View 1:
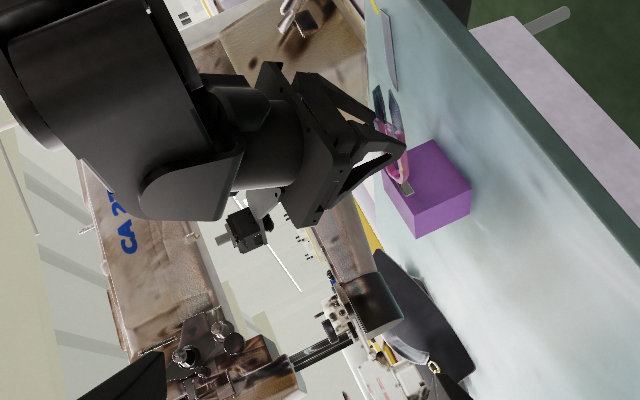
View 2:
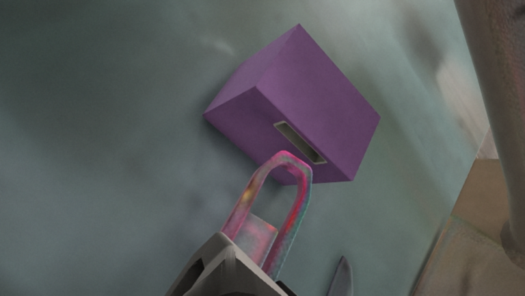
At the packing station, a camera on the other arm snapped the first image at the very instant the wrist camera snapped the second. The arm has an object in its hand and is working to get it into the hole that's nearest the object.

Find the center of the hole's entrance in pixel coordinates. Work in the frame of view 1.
(402, 182)
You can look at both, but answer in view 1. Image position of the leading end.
(397, 177)
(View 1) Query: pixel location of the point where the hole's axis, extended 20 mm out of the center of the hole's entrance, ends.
(400, 169)
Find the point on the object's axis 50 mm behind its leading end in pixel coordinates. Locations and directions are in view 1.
(391, 140)
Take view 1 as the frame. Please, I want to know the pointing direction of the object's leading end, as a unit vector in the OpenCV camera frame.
[0.23, 0.56, 0.80]
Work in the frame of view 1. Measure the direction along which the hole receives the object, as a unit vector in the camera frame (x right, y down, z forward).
[0.21, 0.55, 0.81]
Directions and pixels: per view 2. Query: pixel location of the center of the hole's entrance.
(300, 143)
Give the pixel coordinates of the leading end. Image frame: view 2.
(295, 160)
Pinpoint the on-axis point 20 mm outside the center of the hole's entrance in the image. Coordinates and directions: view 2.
(281, 178)
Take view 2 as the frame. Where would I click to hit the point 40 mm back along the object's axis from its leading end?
(253, 242)
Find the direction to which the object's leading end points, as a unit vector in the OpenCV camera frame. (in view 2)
[0.45, -0.78, 0.44]
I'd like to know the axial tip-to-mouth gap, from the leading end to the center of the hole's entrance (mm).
10.4 mm
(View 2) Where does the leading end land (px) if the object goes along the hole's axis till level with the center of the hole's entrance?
(305, 142)
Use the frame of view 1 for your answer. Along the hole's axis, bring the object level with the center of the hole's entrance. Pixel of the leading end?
(398, 184)
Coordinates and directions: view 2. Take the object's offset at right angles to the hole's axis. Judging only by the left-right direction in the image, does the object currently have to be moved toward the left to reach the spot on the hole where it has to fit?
Yes
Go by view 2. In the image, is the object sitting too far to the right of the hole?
Yes
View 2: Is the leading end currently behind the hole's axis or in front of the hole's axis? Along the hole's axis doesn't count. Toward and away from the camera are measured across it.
In front
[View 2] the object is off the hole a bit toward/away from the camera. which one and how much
toward, 3.4 mm
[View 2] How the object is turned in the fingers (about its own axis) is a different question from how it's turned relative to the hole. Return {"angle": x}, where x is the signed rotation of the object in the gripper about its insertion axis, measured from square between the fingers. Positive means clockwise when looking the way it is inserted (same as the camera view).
{"angle": -12}
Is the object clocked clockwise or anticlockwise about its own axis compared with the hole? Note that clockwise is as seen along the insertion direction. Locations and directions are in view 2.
Anticlockwise
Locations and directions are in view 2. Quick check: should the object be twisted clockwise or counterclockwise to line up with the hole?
clockwise
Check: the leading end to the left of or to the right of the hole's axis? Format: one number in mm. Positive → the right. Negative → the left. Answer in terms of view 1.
-3.3
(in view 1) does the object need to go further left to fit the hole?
no
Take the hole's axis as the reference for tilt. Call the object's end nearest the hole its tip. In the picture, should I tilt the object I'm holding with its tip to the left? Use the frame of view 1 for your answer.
Yes
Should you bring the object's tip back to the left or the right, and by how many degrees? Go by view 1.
The left, 2°
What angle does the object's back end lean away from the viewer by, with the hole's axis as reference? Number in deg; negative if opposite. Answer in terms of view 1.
1
